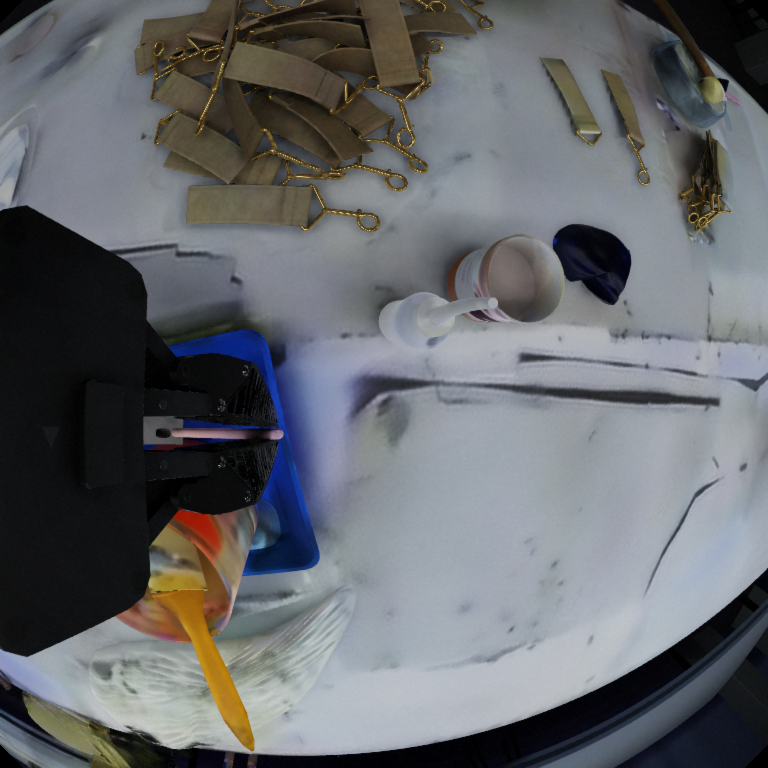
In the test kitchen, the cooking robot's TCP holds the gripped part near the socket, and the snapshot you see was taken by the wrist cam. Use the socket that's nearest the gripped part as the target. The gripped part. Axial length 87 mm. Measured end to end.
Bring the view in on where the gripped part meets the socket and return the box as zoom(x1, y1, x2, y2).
zoom(110, 370, 210, 470)
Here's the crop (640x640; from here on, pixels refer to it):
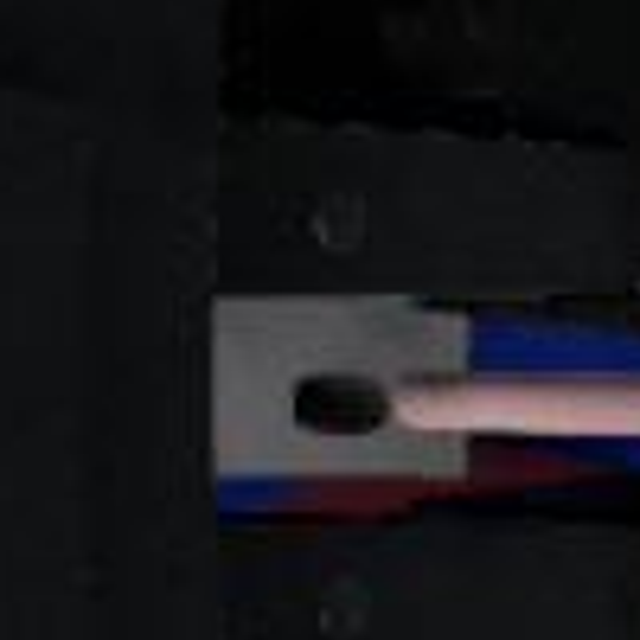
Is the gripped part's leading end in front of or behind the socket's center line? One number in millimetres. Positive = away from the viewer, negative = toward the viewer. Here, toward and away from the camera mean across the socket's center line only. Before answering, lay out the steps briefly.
Leading end at (429, 399), socket at (341, 404)
Gap along the axis ≈ 14.6 mm
Pushed straight in, it lands at (357, 393)
Its miss has a component of 15.7 px away from the viewer
Scale that way ≈ 7.51 px/mm
Offset = 15.7 / 7.51 = 2.1 mm
Answer: 2.1
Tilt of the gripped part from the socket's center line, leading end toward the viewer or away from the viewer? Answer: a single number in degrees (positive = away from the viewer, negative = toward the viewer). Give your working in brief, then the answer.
If it were straight, the gripped part would be seen about 34° from end-on
It's seen about 37° from end-on
Its tail end leans 37 - 34 = 3° away from the viewer, so its leading end points toward the viewer
Answer: -3
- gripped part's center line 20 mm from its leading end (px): (548, 402)
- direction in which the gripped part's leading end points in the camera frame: [-0.94, 0.07, 0.34]
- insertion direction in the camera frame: [-0.92, 0.05, 0.40]
